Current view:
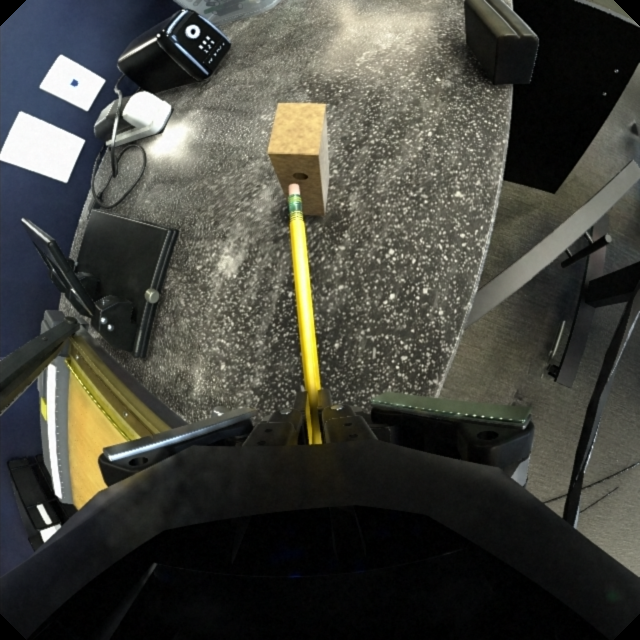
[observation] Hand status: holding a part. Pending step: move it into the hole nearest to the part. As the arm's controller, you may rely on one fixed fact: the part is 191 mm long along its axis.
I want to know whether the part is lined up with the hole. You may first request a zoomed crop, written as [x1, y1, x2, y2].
[240, 150, 340, 250]
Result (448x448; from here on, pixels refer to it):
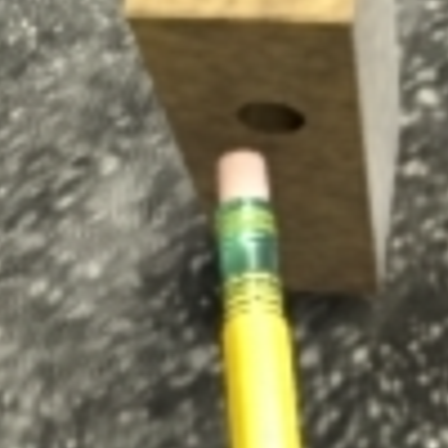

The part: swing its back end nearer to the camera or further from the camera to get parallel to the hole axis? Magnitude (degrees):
Further, 5 deg

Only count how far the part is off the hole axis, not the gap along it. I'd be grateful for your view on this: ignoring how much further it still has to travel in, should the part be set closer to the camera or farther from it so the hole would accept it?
closer

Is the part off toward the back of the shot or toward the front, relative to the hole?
Toward the back
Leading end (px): [240, 160]
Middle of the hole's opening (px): [270, 117]
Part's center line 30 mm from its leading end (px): [258, 369]
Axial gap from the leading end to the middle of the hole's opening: 5.7 mm
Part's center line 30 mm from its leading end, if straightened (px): [209, 375]
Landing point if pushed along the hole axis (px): [246, 122]
